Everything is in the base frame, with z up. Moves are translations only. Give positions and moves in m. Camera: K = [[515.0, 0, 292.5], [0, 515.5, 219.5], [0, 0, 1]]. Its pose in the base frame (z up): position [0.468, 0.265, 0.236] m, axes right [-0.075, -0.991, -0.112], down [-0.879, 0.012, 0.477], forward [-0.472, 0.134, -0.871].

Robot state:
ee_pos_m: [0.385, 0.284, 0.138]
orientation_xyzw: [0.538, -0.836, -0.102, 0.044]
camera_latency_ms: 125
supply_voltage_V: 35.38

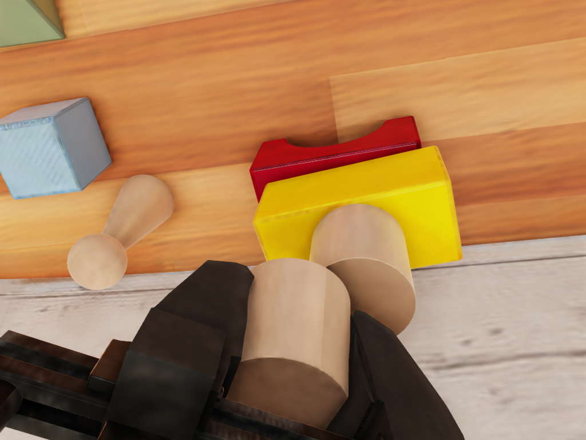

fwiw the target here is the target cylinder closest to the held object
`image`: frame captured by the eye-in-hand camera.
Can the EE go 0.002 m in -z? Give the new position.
[0.385, 0.284, 0.136]
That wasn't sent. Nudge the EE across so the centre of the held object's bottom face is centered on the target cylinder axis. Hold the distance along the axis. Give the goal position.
[0.382, 0.267, 0.138]
